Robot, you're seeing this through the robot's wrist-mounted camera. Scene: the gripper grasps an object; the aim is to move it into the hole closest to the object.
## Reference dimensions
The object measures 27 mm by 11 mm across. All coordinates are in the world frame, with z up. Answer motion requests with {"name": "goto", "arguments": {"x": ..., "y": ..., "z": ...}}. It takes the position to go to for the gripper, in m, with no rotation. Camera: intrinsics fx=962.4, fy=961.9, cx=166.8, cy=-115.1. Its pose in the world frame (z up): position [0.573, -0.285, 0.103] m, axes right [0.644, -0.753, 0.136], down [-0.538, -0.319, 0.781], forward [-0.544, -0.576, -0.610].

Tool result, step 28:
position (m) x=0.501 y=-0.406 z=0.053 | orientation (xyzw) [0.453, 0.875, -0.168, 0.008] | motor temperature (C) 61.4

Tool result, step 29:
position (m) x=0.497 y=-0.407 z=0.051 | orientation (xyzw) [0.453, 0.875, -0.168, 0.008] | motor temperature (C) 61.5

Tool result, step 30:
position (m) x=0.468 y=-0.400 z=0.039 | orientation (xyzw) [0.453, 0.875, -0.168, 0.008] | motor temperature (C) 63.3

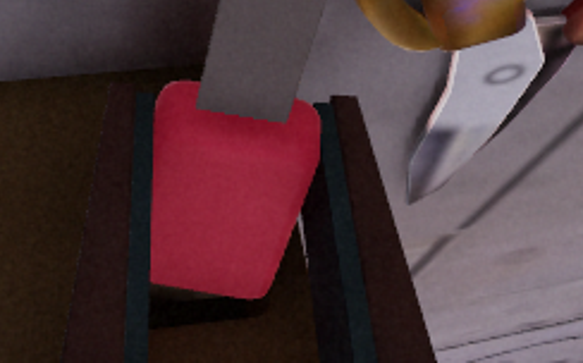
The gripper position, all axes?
x=0.468 y=-0.400 z=0.039
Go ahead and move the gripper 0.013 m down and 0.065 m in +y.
{"name": "goto", "arguments": {"x": 0.468, "y": -0.335, "z": 0.026}}
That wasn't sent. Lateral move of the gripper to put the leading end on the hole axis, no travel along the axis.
{"name": "goto", "arguments": {"x": 0.467, "y": -0.399, "z": 0.043}}
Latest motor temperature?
63.3 C
